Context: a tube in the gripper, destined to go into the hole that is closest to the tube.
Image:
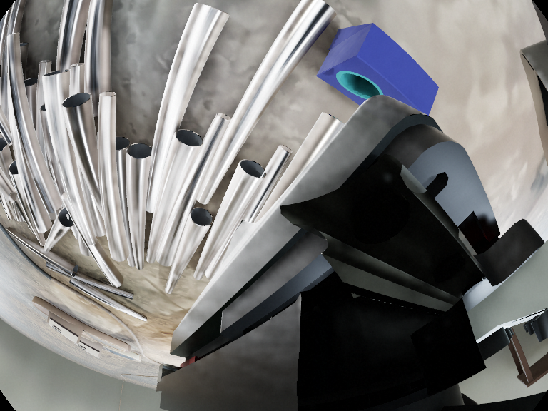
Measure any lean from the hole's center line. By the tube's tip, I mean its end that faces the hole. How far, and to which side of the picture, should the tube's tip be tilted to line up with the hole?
7° to the left
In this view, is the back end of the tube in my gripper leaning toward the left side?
Yes
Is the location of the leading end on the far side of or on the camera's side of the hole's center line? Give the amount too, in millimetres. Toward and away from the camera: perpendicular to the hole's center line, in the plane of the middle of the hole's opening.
camera's side, 0.5 mm
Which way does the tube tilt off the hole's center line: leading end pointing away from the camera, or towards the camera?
towards
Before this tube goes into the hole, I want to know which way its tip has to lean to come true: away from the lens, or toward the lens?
Away from the lens
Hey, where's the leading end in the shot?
(340, 123)
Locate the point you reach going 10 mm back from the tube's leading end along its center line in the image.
(328, 140)
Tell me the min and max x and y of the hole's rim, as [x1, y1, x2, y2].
[339, 73, 379, 98]
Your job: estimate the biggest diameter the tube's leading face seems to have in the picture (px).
42 px
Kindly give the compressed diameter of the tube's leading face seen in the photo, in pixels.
6 px
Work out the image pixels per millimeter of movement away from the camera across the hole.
0.8
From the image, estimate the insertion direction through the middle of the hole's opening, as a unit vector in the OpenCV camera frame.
[0.44, -0.87, -0.21]
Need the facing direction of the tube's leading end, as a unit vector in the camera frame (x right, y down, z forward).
[0.53, -0.78, -0.32]
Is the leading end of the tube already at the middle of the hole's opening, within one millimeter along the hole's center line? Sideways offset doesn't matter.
no
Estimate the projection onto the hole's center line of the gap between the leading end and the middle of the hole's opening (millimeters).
23.5 mm
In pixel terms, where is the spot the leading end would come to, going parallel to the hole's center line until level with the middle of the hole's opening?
(358, 85)
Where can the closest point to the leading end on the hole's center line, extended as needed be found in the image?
(340, 124)
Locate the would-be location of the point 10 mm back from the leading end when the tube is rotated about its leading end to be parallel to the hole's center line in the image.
(331, 141)
